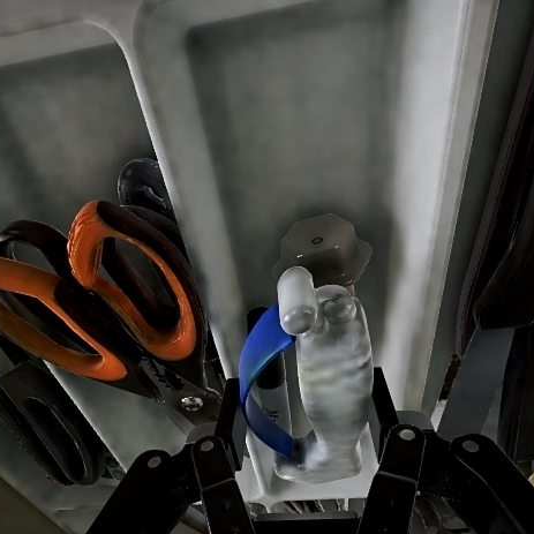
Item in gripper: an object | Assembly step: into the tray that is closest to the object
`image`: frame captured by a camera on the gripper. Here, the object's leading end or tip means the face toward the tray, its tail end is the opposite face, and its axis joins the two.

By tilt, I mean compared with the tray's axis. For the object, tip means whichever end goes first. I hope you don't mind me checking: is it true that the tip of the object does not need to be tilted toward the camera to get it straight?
Yes
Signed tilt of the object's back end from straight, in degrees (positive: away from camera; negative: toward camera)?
+8°
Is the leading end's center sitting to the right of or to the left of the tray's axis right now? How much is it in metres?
left, 0.0087 m
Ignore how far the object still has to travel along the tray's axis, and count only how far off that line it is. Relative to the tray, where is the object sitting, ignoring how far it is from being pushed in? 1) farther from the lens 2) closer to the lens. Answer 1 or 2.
1
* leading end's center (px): [303, 385]
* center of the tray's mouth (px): [319, 361]
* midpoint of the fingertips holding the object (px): [303, 384]
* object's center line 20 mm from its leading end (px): [304, 421]
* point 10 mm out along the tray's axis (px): [320, 375]
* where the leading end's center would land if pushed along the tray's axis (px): [302, 368]
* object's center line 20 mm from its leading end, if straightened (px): [304, 417]
